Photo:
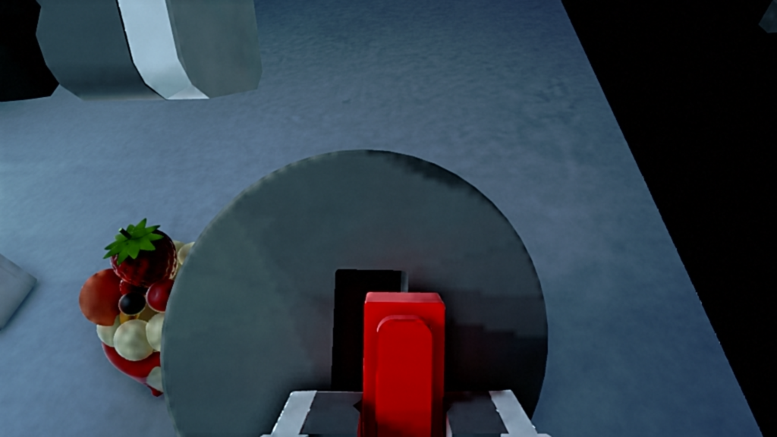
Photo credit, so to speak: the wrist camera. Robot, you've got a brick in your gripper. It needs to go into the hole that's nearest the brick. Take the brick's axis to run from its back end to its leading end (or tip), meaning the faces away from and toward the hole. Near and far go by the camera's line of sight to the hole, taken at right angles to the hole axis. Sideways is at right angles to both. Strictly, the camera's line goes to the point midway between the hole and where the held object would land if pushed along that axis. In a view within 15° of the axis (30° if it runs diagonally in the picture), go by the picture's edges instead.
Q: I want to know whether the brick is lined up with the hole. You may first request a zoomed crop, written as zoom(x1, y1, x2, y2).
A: zoom(310, 157, 590, 437)
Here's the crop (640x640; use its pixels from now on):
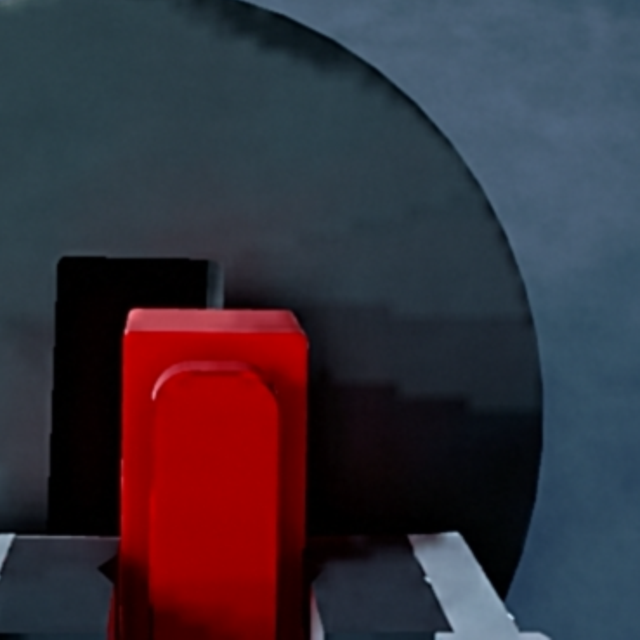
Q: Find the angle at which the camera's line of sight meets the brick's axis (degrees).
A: 20°
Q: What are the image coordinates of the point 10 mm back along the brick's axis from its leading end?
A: [213, 514]
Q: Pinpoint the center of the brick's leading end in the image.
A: [209, 472]
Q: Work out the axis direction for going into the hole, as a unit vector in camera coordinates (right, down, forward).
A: [-0.17, 0.06, 0.98]
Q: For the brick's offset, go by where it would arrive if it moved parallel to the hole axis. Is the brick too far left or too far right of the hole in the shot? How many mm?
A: Right, 3.6 mm
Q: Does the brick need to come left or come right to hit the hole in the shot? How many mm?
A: Left, 3.6 mm
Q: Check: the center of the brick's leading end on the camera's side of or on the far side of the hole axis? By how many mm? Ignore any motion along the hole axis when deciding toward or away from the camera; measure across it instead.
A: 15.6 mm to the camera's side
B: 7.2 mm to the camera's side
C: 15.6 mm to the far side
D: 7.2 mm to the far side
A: D
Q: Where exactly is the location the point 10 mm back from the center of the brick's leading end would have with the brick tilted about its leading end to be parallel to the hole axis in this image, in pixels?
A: [232, 507]
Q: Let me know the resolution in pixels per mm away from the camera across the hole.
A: 10.0
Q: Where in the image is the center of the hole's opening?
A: [136, 422]
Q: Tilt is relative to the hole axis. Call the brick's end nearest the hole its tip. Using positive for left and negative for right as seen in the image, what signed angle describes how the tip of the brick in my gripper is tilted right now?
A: -10°
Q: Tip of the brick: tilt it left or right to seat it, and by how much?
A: Left by 10°
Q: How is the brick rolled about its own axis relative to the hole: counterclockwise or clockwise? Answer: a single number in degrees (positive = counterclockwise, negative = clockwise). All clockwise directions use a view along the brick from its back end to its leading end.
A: 1
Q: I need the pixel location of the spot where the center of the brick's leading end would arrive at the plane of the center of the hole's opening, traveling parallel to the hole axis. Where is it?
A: [204, 464]
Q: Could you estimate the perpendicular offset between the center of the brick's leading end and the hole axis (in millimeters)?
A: 8.1 mm
